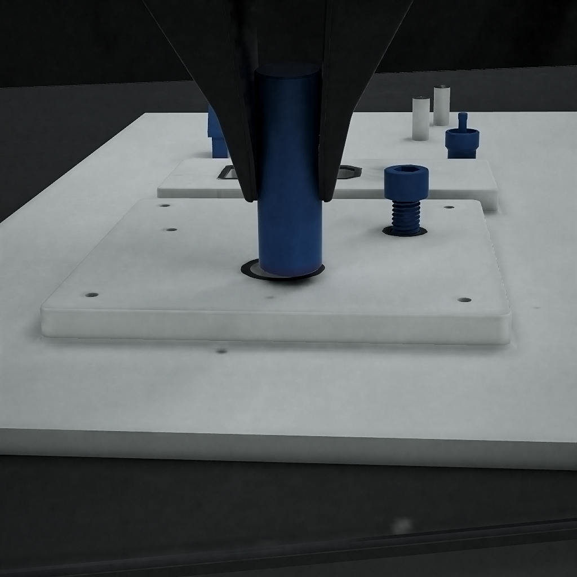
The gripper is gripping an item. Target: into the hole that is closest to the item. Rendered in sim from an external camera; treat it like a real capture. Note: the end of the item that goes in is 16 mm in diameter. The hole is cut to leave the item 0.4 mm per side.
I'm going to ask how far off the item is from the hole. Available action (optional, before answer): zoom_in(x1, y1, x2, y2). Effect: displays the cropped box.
zoom_in(80, 30, 440, 390)
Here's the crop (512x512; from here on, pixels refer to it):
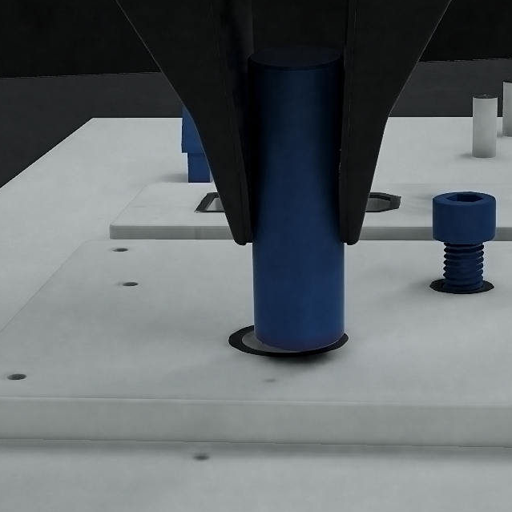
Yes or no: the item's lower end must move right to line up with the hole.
No
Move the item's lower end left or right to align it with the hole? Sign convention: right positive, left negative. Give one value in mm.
-2
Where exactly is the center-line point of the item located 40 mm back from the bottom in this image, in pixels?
[294, 114]
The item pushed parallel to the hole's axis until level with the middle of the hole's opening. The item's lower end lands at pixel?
[299, 353]
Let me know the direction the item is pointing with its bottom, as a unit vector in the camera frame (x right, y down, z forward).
[0.02, 0.91, 0.42]
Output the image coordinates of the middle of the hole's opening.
[288, 338]
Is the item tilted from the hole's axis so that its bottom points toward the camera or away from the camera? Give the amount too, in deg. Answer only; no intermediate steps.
Away, 6 deg
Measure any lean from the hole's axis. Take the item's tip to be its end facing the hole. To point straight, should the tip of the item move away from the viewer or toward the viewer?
toward
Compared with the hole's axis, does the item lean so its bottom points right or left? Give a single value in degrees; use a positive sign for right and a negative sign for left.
0
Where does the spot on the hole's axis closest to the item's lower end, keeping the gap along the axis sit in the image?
[288, 319]
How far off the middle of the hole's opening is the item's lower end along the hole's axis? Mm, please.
4 mm
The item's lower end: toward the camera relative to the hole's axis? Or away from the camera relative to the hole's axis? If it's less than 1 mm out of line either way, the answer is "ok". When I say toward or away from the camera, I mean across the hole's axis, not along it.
Toward
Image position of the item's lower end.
[299, 334]
